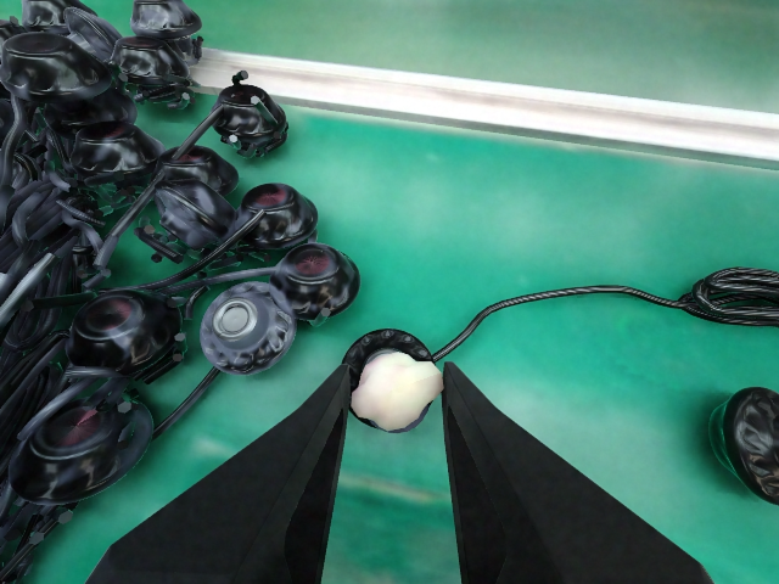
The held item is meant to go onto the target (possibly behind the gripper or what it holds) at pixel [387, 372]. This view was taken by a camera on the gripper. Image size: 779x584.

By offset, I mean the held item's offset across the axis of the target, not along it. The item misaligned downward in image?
Yes

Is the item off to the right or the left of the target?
It's off to the right.
